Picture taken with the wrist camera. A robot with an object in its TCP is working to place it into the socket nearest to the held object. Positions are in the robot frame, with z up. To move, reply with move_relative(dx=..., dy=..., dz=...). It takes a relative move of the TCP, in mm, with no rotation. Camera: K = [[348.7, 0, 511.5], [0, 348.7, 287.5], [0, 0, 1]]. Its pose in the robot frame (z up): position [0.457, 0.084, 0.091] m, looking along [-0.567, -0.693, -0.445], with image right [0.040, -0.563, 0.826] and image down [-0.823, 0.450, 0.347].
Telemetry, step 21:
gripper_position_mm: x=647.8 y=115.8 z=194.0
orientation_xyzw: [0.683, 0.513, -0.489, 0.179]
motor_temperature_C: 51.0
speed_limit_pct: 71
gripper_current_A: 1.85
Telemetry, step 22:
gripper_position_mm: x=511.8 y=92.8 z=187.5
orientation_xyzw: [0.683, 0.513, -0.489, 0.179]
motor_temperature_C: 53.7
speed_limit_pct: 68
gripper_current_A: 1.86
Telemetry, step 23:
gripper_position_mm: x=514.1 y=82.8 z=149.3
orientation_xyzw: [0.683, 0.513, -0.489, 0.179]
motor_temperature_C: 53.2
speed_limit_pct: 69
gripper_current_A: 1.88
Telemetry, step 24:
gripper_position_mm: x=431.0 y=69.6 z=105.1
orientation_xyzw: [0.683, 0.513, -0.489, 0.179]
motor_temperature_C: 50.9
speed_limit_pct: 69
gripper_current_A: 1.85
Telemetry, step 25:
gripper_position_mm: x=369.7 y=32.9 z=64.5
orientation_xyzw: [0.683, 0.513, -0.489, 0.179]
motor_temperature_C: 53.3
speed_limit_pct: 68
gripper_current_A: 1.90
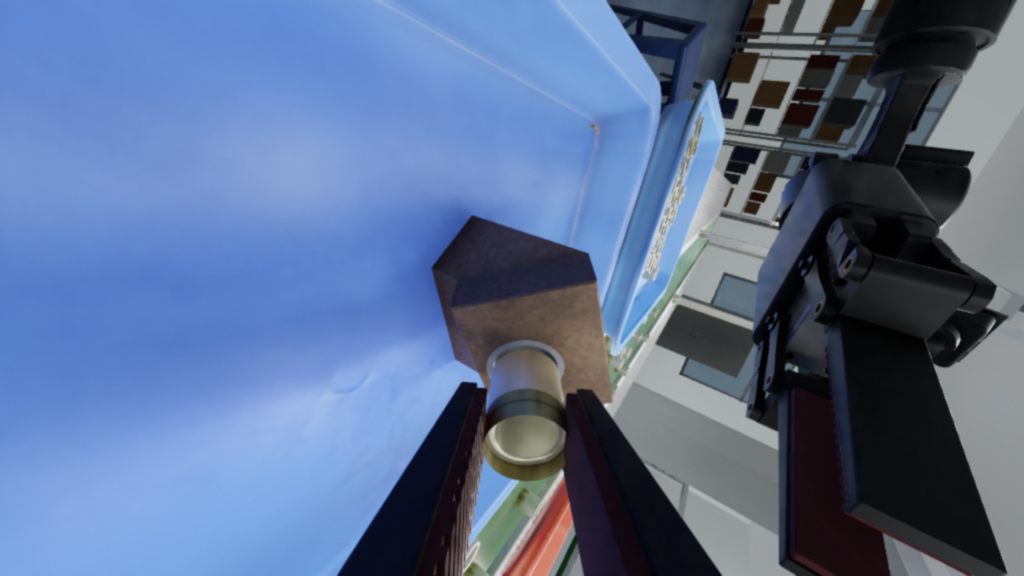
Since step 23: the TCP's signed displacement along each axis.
x=-144.4 y=-49.9 z=-84.8

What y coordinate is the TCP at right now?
32.9 mm
